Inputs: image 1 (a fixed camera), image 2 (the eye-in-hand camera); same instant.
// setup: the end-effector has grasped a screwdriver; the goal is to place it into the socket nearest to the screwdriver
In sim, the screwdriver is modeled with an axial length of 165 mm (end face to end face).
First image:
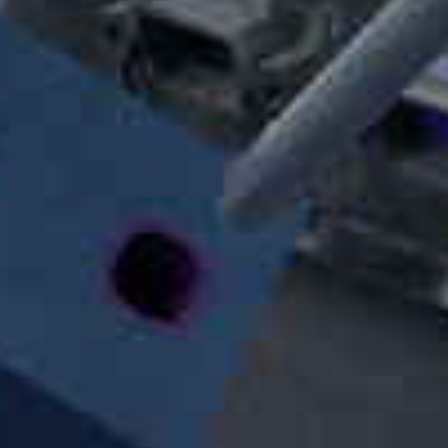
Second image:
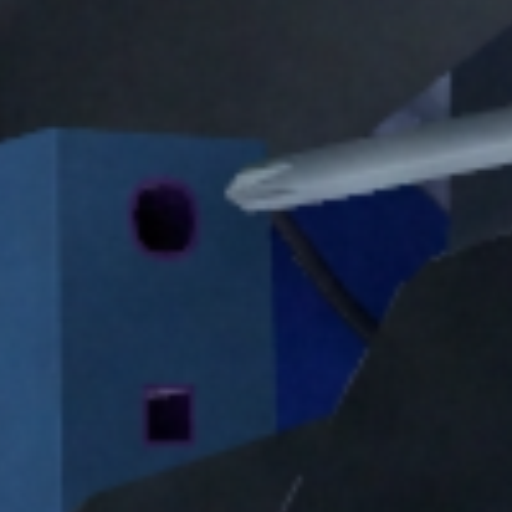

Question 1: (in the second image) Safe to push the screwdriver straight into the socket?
Yes. It's lined up and straight, so push it straight in.
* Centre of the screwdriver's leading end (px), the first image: (229, 217)
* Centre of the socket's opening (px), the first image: (157, 276)
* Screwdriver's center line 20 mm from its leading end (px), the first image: (346, 98)
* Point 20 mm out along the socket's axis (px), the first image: (276, 174)
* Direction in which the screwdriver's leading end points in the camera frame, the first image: [-0.29, 0.32, 0.90]
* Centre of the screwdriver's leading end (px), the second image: (234, 192)
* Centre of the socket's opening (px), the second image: (164, 218)
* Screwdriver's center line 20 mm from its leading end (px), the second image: (382, 161)
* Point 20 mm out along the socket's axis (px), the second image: (309, 179)
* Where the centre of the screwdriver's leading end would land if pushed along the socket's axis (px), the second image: (157, 213)
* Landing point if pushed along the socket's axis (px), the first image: (166, 271)

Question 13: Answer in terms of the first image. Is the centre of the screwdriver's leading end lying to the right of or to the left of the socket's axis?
Right

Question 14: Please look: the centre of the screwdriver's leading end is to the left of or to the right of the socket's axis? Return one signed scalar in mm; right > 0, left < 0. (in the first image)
1
